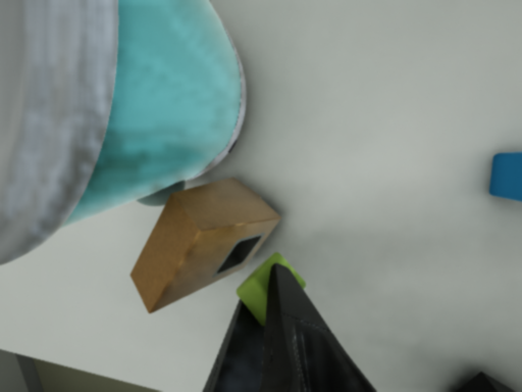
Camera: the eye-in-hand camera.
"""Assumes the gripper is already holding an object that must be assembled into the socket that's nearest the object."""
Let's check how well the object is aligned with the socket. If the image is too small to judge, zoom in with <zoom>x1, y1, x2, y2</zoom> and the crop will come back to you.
<zoom>170, 190, 290, 310</zoom>
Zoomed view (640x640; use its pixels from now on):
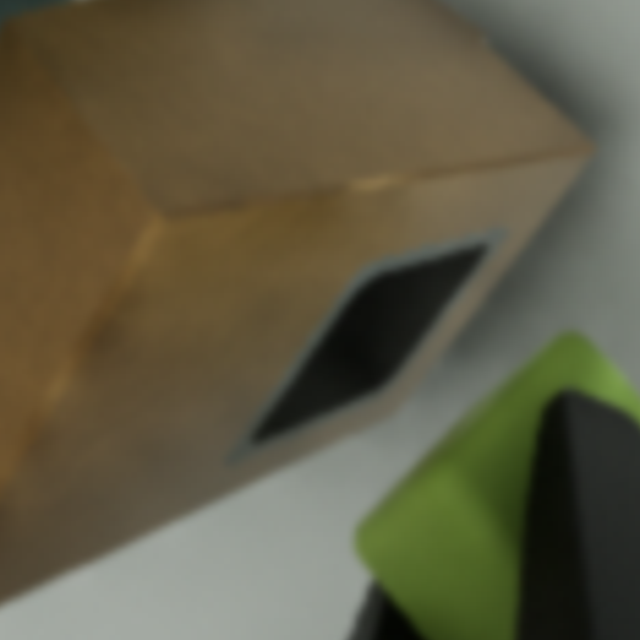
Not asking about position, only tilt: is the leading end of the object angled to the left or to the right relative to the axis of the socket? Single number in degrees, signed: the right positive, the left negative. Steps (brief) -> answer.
Leading end at (458, 427)
10 mm back along its center line: (518, 498)
If it were straight, that would be at (518, 498)
The difference has a component of 0.0 px to the left
At about 9.45 px/mm, that's 0.0 / 9.45 = 0.0 mm
Its back end leans asin(0.0 / 10) = 0° that way
=> 0
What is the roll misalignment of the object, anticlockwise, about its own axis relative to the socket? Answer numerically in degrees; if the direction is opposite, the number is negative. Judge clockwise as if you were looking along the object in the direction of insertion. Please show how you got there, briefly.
Across its leading end, its midline runs from (380, 506) to (524, 360)
Matched to the socket, that would run from (406, 484) to (500, 381)
So it's rolled about 23° anticlockwise
=> 23
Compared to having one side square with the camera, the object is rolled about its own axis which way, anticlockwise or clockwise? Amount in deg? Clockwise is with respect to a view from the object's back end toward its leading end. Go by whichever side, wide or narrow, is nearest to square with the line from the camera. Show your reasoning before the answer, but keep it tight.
Across its leading end, its midline runs from (380, 506) to (524, 360)
Square to the camera, that would run from (370, 512) to (541, 347)
So it's rolled about 31° clockwise
=> clockwise, 31°
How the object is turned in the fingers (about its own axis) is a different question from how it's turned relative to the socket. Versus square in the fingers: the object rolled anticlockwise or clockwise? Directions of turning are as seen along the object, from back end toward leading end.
anticlockwise
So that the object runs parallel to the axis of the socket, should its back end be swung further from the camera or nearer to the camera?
nearer
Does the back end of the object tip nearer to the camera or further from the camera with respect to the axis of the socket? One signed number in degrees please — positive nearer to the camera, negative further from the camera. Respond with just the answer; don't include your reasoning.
-14
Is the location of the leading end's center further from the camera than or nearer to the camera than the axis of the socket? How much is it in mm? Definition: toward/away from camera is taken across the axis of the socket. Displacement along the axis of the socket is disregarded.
Unclear from this view: probably between 7.0 mm nearer and 3.0 mm further. I'd look again from closer, or from another side.
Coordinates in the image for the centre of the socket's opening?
(376, 339)
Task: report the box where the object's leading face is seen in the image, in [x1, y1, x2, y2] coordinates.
[339, 316, 576, 540]
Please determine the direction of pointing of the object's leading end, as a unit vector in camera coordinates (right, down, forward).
[-0.67, -0.71, 0.20]
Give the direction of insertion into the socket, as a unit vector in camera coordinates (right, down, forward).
[-0.67, -0.61, 0.42]
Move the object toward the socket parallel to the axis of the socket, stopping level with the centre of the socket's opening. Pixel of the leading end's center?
(372, 327)
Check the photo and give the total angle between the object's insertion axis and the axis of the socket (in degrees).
14°
